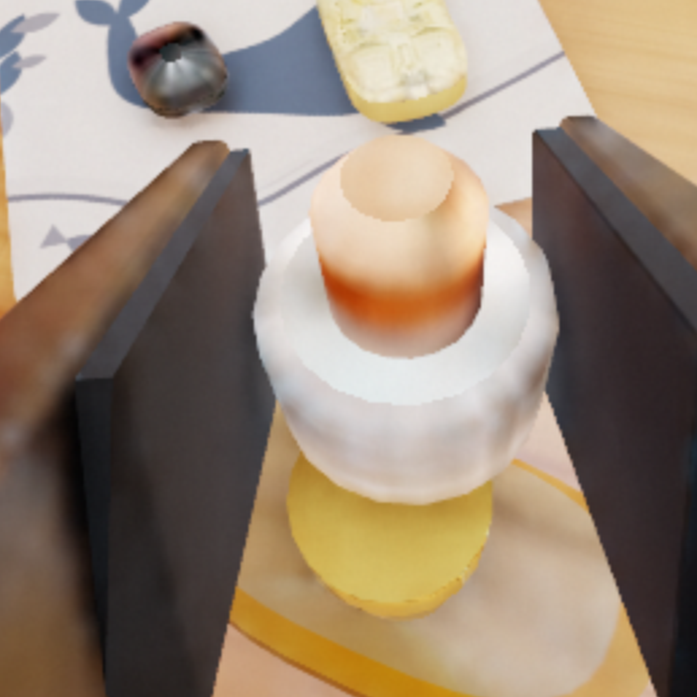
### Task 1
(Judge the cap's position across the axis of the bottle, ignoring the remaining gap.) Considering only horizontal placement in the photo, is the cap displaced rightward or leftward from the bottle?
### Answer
It's displaced rightward.

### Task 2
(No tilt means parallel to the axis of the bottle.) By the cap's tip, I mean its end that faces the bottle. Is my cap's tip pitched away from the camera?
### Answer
No.

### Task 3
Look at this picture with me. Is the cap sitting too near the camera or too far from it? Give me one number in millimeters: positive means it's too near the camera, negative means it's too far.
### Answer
-11.4 mm
